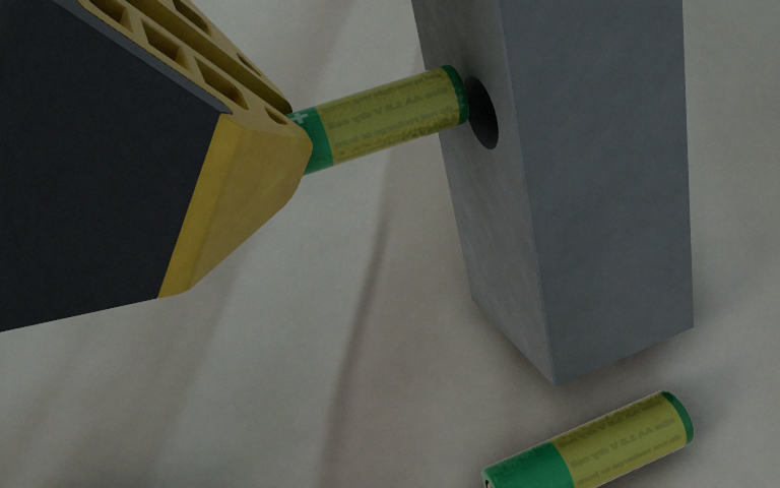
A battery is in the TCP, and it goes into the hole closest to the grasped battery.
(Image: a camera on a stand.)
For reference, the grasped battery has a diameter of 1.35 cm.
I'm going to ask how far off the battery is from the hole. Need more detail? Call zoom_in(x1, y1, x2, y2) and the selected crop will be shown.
zoom_in(290, 0, 580, 290)
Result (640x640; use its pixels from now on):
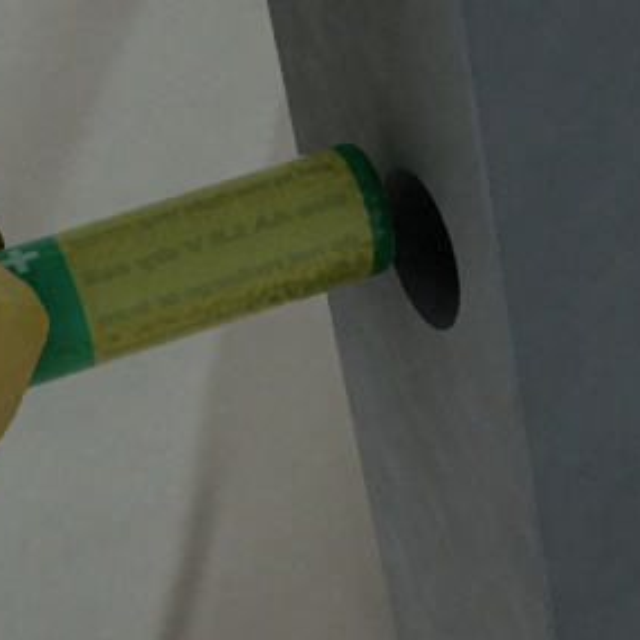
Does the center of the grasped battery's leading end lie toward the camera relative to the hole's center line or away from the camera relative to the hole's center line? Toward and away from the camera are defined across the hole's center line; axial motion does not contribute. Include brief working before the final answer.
Leading end at (373, 205), hole at (419, 249)
Gap along the axis ≈ 2.0 mm
Pushed straight in, it lands at (391, 199)
Its miss has a component of 11.6 px away from the camera
Scale that way ≈ 3.62 px/mm
Offset = 11.6 / 3.62 = 3.2 mm
Answer: Away
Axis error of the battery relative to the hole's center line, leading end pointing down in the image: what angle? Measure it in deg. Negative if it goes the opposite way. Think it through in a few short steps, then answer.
Leading end at (373, 205)
30 mm back along its center line: (94, 294)
If it were straight, that would be at (96, 297)
The difference has a component of 3.5 px up in the image
At about 10.36 px/mm, that's 3.5 / 10.36 = 0.3 mm
Its rear end leans asin(0.3 / 30) = 1° that way, so its leading end points down in the image
Answer: 1
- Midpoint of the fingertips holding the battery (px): (3, 320)
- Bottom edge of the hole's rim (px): (444, 330)
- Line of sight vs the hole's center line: 69 deg
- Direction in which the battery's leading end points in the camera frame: [0.93, -0.33, 0.17]
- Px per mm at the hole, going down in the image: 10.1
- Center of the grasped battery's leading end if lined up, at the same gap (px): (401, 256)
